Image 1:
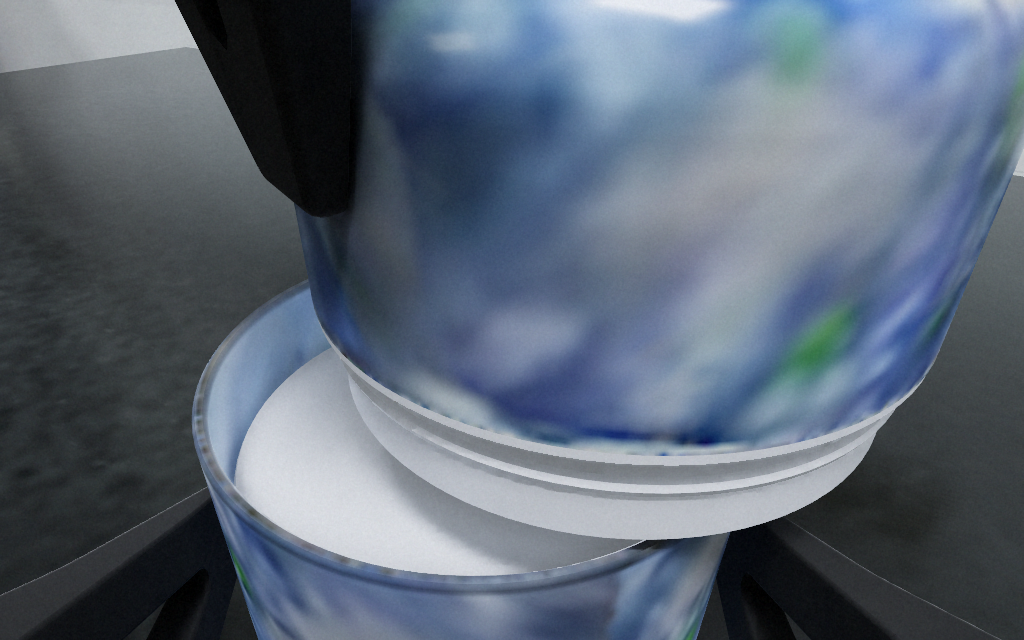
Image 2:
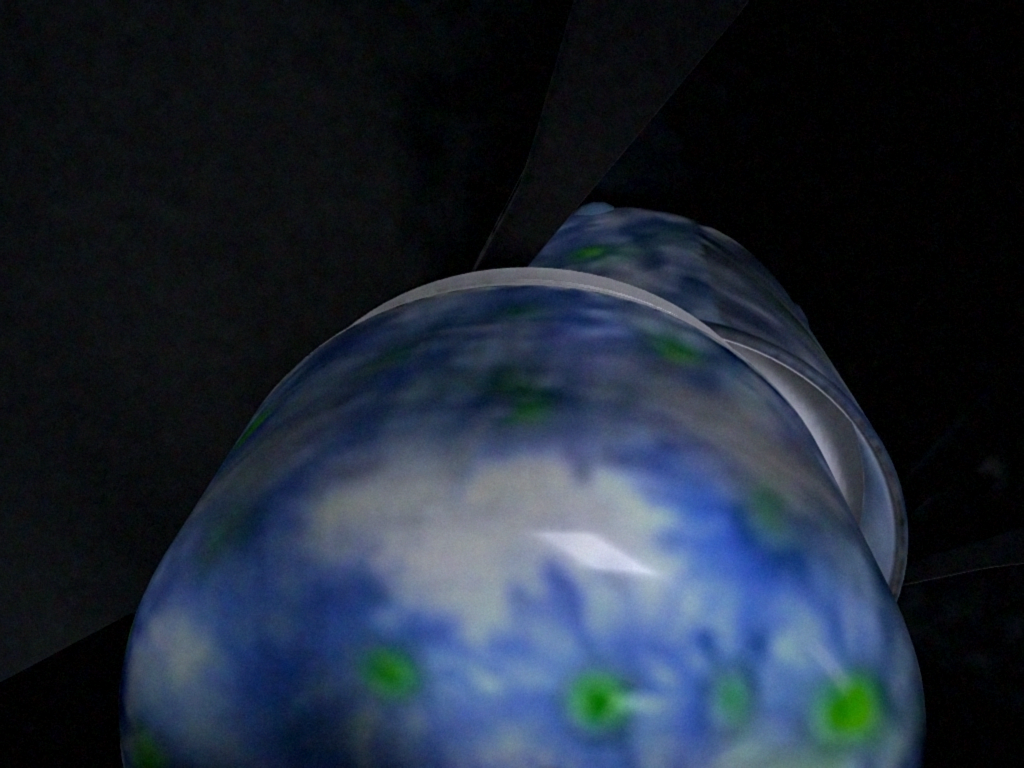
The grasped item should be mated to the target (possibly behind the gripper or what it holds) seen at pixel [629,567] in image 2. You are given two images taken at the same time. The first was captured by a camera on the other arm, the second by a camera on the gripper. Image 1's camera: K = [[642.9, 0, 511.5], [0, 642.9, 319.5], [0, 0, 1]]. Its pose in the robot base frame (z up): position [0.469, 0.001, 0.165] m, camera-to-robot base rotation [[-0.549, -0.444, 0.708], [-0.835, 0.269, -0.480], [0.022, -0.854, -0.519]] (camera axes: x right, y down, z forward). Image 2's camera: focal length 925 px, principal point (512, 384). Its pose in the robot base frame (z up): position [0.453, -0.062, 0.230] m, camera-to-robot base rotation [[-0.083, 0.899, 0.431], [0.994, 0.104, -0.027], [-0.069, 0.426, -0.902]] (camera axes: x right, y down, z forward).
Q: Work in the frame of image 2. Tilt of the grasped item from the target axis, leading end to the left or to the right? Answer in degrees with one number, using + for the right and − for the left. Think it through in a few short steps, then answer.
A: Leading end at (529, 514)
30 mm back along its center line: (522, 646)
If it were straight, that would be at (517, 644)
The difference has a component of 4.6 px to the right
At about 7.81 px/mm, that's 4.6 / 7.81 = 0.6 mm
Its back end leans asin(0.6 / 30) = 1° that way, so its leading end points to the left
Final answer: -1
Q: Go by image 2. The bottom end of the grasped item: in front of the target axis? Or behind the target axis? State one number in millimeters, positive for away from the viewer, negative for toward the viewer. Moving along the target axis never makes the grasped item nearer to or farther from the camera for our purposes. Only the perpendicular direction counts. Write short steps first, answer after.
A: Image 2: leading end at (529, 514), target at (629, 567)
Image 1: leading end at (602, 340), target at (482, 355)
Let g be the gap along the axis, d the offset away from image 2's camera, and s the offset to the right in image 2
s ≈ -15.9 mm
In image 2 it looks -9.0 mm out along the axis: 0.59 g + 0.8 d + 0.07 s = -9.0
In image 1 it looks 2.3 mm out along the axis: 0.82 g + 0.45 d - 0.34 s = 2.3
Solving: g = 2.7 mm, d = -11.9 mm
Final answer: -11.9
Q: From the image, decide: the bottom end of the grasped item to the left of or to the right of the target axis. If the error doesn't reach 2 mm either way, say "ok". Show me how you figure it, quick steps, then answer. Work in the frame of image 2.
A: Leading end at (529, 514), target at (629, 567)
Gap along the axis ≈ 2.5 mm
Pushed straight in, it lands at (530, 506)
Its miss has a component of 99.0 px to the left
Scale that way ≈ 6.21 px/mm
Offset = 99.0 / 6.21 = 15.9 mm
Final answer: left
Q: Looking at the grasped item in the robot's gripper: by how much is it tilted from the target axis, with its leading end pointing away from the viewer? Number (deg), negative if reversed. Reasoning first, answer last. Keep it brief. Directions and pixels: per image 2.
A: Leading end at (529, 514)
30 mm back along its center line: (522, 646)
If it were straight, that would be at (517, 644)
The difference has a component of 2.4 px away from the viewer
At about 6.14 px/mm, that's 2.4 / 6.14 = 0.4 mm
Its back end leans asin(0.4 / 30) = 1° that way, so its leading end points toward the viewer
Final answer: -1
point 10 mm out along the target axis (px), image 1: (482, 302)
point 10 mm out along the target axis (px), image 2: (632, 607)
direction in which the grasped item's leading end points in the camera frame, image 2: [0.05, -0.44, 0.90]
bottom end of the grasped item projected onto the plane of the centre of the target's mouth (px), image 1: (601, 353)
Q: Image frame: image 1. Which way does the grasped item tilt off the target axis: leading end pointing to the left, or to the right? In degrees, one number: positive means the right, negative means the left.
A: 1
